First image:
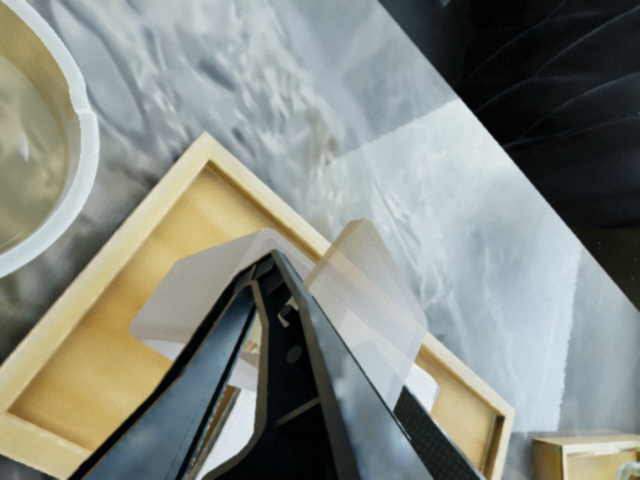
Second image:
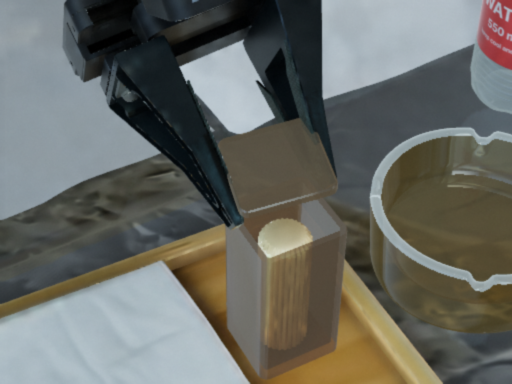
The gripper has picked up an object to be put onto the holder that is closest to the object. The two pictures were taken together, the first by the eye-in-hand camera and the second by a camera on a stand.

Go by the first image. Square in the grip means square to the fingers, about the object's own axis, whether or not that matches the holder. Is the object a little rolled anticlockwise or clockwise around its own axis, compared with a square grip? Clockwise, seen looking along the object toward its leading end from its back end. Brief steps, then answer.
Across its leading end, its midline runs from (320, 393) to (389, 272)
Square in the fingers, that would run from (330, 404) to (382, 261)
So it's rolled about 12° clockwise
Answer: Clockwise
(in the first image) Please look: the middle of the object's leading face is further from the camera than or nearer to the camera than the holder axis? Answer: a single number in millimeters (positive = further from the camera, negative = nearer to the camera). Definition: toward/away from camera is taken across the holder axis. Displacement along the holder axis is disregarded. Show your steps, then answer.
The first image: leading end at (358, 325), holder at (283, 315)
The second image: leading end at (277, 168), holder at (285, 218)
Let g be the gap along the axis, d the offset away from the first image's camera, and s the offset downward in the first image
s ≈ 2.7 mm
In the first image it looks 18.0 mm out along the axis: 0.52 g + 0.86 d - 0.02 s = 18.0
In the second image it looks 19.1 mm out along the axis: 0.71 g - 0.63 d + 0.33 s = 19.1
Solving: g = 28.8 mm, d = 3.6 mm
Answer: 3.6
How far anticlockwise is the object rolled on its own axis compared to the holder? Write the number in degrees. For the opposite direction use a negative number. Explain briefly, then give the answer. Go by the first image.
Across its leading end, its midline runs from (320, 393) to (389, 272)
Matched to the holder, that would run from (330, 404) to (381, 261)
So it's rolled about 12° clockwise
Answer: -12
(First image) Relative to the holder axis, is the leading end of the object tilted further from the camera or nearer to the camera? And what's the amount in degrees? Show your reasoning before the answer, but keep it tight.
If it were straight, the object would be seen about 41° from end-on
It's seen about 52° from end-on
Its back end leans 52 - 41 = 11° further from the camera, so its leading end points nearer to the camera
Answer: 11° nearer
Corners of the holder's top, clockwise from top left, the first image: (265, 220), (354, 296), (301, 411), (189, 339)
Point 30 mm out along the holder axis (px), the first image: (350, 313)
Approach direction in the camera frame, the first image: [-0.59, 0.15, 0.79]
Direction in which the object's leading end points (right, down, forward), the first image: [-0.73, 0.13, 0.67]
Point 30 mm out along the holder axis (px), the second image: (287, 163)
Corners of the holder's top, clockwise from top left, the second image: (220, 204), (303, 174), (352, 232), (265, 265)
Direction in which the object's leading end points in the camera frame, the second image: [0.08, 0.60, 0.79]
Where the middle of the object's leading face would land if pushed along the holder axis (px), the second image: (275, 220)
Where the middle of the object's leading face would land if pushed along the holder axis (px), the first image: (293, 324)
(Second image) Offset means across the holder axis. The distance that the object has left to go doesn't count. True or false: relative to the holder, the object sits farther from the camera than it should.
False
